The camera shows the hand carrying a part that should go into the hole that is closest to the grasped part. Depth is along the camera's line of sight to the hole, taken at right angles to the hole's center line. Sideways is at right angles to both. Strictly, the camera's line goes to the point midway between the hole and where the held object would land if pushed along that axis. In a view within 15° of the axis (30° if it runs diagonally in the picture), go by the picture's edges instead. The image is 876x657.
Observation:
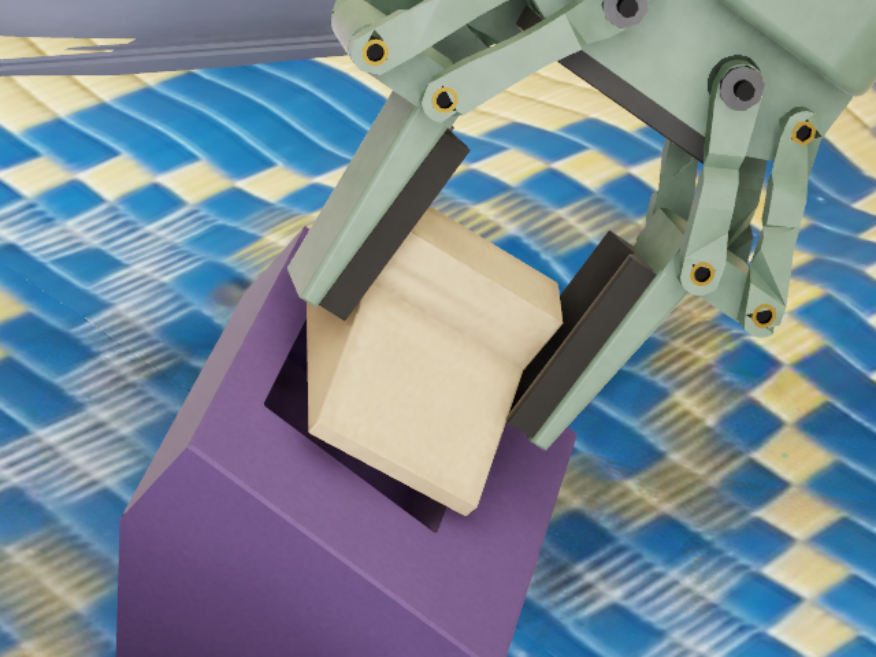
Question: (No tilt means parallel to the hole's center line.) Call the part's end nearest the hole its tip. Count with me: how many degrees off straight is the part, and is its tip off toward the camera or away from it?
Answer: 3 degrees, toward the camera.
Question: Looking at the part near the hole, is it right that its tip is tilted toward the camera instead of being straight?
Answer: Yes
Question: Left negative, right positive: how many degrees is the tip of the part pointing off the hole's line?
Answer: -3°
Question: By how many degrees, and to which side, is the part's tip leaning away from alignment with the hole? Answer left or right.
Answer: 3 degrees, left
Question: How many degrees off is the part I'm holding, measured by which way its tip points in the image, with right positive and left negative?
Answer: -3°
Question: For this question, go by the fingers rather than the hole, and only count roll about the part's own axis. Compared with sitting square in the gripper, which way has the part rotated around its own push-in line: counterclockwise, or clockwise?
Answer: It has rotated counterclockwise, by 7 degrees.
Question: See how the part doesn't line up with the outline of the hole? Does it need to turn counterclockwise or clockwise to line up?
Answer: clockwise
